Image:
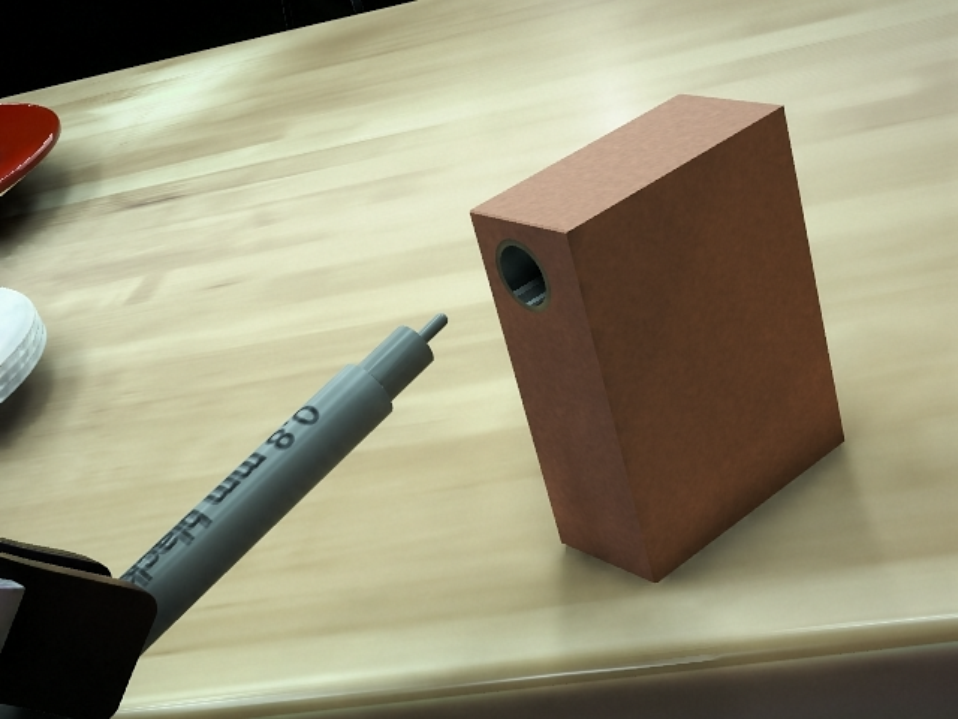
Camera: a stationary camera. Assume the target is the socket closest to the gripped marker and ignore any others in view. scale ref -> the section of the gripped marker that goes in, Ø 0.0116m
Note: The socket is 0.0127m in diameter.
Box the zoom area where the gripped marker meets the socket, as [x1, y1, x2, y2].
[230, 140, 650, 560]
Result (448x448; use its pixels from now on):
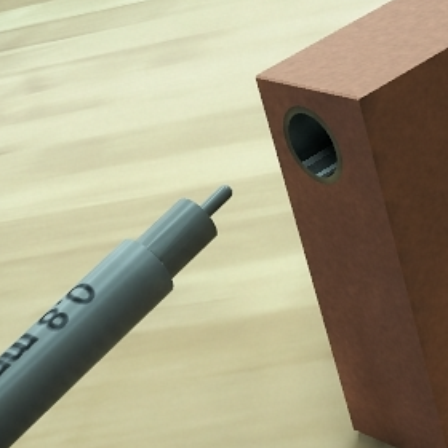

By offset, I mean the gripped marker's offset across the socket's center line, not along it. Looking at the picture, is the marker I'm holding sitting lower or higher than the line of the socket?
higher

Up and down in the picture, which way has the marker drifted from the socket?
Up

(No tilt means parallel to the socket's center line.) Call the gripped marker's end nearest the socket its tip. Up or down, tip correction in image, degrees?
Down 12°

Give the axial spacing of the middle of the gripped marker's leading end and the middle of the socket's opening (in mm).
20.0 mm

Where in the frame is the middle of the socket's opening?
[312, 145]

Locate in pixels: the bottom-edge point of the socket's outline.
[330, 176]

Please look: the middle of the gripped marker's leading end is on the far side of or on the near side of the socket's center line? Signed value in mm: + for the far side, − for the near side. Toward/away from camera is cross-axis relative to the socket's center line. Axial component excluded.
-2.2

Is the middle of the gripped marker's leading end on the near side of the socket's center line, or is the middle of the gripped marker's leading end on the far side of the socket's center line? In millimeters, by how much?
Near side, 2.2 mm

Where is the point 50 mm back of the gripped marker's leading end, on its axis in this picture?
[22, 384]

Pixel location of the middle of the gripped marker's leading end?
[229, 187]

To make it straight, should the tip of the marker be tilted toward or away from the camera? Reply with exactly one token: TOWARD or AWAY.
AWAY

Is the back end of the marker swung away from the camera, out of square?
Yes

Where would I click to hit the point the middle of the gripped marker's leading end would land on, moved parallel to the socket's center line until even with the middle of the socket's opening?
[315, 137]
